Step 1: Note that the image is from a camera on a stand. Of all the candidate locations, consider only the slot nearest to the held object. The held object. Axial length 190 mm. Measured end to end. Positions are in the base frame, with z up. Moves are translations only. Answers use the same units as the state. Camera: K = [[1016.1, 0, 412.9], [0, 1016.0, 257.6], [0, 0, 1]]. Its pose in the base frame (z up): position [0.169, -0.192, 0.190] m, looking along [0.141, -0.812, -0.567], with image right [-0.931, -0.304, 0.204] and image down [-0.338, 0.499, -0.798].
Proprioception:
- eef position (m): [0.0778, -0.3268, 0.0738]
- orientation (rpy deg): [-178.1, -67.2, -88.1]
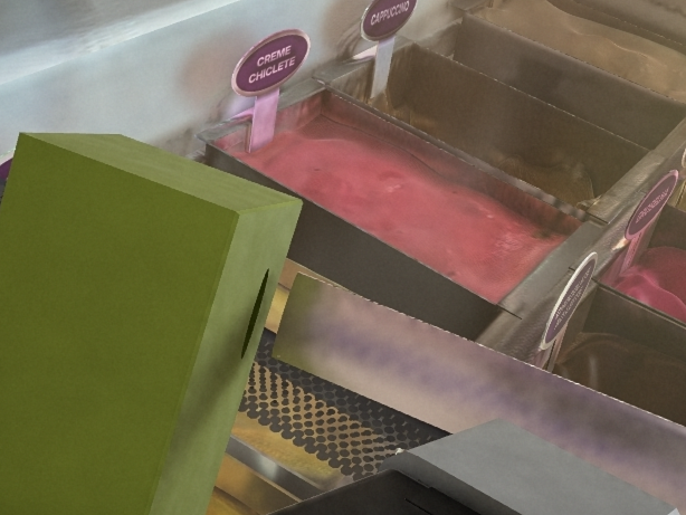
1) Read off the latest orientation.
[-178.1, -67.2, -88.1]

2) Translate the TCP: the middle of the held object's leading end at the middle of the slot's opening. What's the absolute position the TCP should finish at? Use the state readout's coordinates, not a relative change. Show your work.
Now at [0.0778, -0.3268, 0.0738]
Move by [0.0040, 0.0044, 0.0013]
x: 0.0778 + 0.0040 = 0.0818
y: -0.3268 + 0.0044 = -0.3224
z: 0.0738 + 0.0013 = 0.0751
Answer: [0.0818, -0.3224, 0.0751]
